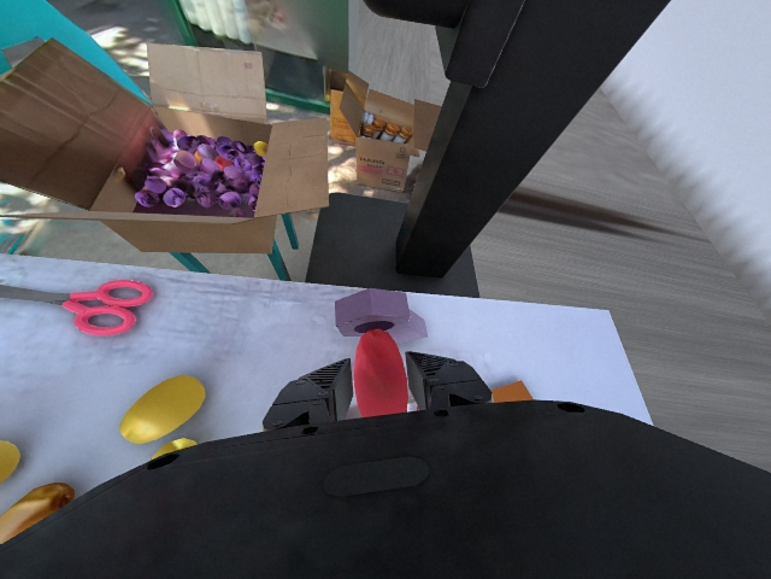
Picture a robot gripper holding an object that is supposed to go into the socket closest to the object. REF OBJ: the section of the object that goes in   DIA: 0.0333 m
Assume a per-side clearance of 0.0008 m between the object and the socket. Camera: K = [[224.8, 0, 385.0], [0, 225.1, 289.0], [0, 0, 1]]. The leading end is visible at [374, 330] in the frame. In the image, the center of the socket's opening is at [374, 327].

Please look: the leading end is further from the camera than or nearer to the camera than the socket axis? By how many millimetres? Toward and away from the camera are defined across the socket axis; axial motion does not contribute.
Hard to tell from this view: probably between 17.0 mm nearer and 1.0 mm nearer. A closer look or another angle would help.
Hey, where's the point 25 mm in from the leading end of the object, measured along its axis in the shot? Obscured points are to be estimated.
[378, 362]
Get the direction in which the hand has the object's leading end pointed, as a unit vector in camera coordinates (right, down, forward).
[-0.14, -0.89, 0.42]
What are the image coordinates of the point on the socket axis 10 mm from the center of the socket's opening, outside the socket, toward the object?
[375, 339]
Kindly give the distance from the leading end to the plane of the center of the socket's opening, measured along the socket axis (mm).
3.9
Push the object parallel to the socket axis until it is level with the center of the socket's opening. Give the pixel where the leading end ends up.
[373, 325]
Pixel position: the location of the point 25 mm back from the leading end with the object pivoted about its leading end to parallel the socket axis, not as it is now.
[378, 362]
